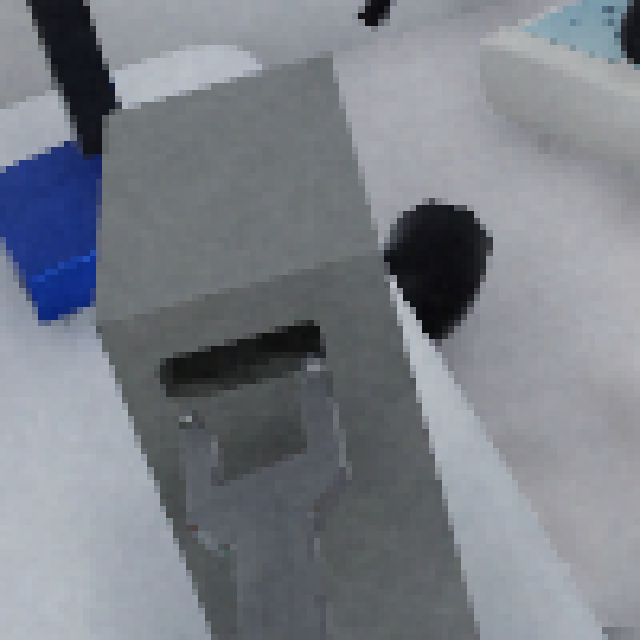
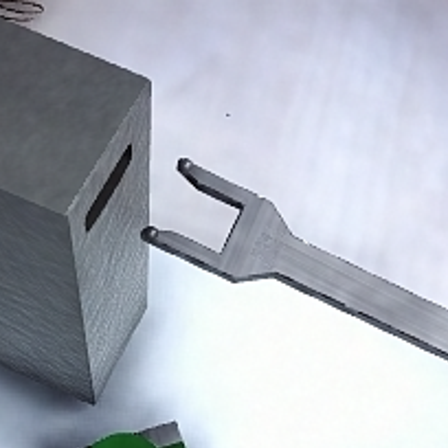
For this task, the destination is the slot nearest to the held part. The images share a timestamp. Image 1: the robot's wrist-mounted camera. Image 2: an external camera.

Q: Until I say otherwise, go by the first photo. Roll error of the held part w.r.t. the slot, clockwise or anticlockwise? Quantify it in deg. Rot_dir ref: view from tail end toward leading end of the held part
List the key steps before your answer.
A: Across its leading end, its midline runs from (179, 419) to (325, 359)
Matched to the slot, that would run from (174, 410) to (329, 369)
So it's rolled about 9° anticlockwise
Answer: 9 degrees anticlockwise
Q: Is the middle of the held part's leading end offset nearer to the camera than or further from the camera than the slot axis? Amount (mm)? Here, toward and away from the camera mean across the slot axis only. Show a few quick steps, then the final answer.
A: The first photo: leading end at (251, 389), slot at (242, 362)
The second photo: leading end at (160, 196), slot at (109, 188)
Let g be the gap along the axis, d the offset away from the first photo's camera, and s the offset to the right in the first photo
s ≈ 0.7 mm
In the first photo it looks 2.9 mm out along the axis: 0.51 g + 0.86 d = 2.9
In the second photo it looks 8.6 mm out along the axis: 0.96 g + 0.21 d + 0.2 s = 8.6
Solving: g = 9.3 mm, d = -2.1 mm
Answer: 2.1 mm nearer
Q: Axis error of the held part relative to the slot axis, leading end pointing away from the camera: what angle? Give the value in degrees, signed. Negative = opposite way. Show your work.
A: If it were straight, the held part would be seen about 32° from end-on
It's seen about 37° from end-on
Its tail end leans 37 - 32 = 5° further from the camera, so its leading end points nearer to the camera
Answer: -5
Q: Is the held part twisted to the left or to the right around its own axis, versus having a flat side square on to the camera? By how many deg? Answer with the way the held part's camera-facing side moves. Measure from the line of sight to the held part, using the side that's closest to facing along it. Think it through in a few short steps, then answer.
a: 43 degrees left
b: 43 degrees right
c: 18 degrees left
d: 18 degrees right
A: Across its leading end, its midline runs from (179, 419) to (325, 359)
Square to the camera, that would run from (172, 400) to (331, 378)
So it's rolled about 18° to the left
Answer: c
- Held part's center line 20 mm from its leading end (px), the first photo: (269, 513)
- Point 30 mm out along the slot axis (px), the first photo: (257, 523)
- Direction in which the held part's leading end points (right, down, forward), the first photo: [-0.11, -0.65, 0.75]
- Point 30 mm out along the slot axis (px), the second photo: (265, 253)
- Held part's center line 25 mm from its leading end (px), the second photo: (289, 258)
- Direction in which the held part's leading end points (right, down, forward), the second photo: [-0.91, -0.42, -0.06]
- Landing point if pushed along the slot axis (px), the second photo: (111, 176)
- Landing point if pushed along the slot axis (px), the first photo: (247, 345)
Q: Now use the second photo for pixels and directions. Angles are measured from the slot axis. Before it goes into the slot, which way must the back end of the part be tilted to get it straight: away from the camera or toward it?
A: The back end must be tilted 5° toward the camera.
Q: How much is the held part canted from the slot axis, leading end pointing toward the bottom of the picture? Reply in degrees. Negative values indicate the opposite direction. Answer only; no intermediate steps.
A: -3
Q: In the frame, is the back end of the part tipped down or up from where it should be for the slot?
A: down
